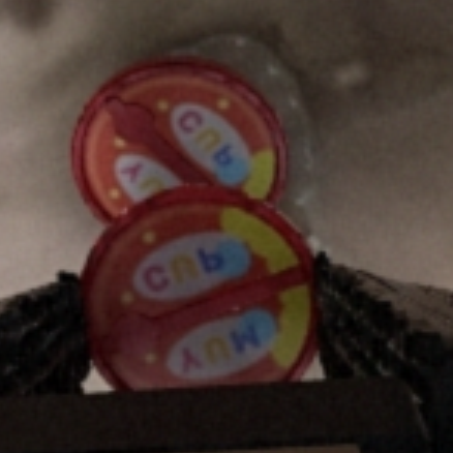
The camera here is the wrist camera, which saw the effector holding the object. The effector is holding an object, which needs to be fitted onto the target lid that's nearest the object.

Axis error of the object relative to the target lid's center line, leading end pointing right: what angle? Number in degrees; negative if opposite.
+2

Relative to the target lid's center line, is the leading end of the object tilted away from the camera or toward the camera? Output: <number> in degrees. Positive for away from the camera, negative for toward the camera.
+21

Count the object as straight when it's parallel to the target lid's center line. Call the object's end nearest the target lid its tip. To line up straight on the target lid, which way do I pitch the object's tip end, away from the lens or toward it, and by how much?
Toward the lens, 21°

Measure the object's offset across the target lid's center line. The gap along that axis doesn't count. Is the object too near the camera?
No

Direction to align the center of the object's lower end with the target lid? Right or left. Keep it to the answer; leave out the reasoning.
left

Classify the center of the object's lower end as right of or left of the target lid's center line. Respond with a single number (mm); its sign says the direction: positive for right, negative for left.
+6.6

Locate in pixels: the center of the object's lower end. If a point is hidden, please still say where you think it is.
[202, 304]

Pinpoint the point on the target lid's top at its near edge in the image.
[185, 62]

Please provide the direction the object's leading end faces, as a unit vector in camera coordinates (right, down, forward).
[0.00, -0.22, 0.98]

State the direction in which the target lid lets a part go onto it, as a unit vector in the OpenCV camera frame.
[-0.01, -0.55, 0.83]

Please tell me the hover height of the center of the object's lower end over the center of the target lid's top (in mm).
31.6 mm

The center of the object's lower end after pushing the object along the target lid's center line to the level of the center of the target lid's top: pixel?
[204, 222]
